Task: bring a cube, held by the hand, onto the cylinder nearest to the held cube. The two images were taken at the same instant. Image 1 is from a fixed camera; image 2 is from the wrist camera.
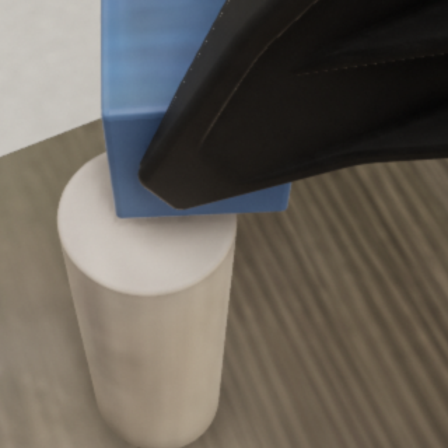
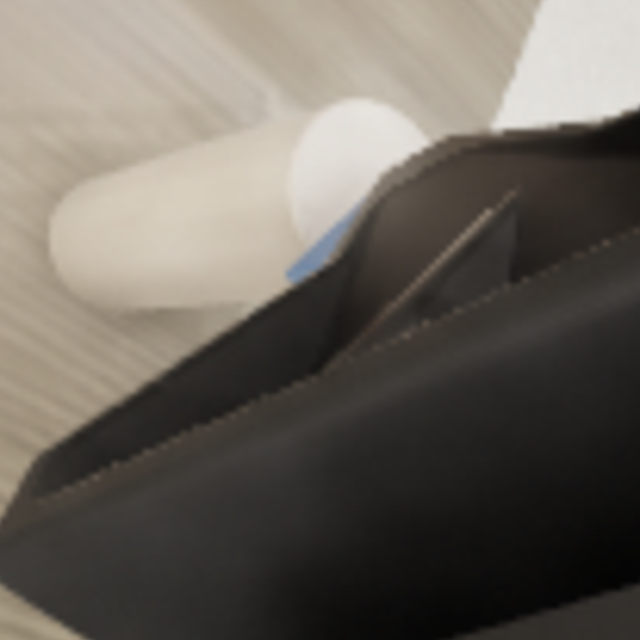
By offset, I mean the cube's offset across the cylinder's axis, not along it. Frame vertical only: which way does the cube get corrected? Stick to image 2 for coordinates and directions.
Toward the top

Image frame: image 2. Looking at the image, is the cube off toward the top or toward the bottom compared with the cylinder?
It's off toward the bottom of the image.
